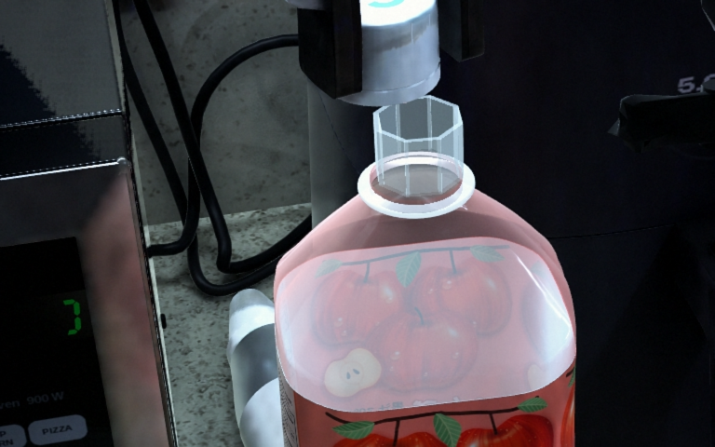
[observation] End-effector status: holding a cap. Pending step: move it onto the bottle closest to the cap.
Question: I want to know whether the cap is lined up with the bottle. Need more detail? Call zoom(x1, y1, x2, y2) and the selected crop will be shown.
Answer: zoom(270, 0, 580, 310)
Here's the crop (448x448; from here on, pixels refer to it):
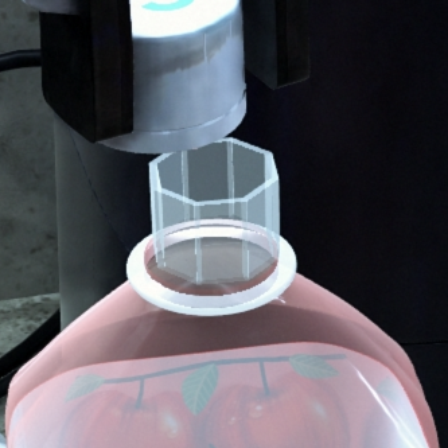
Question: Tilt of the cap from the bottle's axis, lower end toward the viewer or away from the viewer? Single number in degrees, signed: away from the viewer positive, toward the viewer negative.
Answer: 0
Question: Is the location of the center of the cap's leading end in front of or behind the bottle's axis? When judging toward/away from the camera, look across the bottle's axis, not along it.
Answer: in front
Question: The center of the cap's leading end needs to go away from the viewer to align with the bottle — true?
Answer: yes
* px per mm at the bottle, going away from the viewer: 2.8
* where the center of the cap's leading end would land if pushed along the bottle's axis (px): (164,207)
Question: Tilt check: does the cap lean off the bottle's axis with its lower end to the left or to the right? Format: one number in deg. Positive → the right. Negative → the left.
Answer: 0
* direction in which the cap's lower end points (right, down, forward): [0.04, 0.82, 0.57]
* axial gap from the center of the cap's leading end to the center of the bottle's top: 20.4 mm
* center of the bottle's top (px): (214,170)
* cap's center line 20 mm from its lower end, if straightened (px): (155,11)
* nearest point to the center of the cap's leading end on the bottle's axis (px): (211,75)
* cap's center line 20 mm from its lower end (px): (156,11)
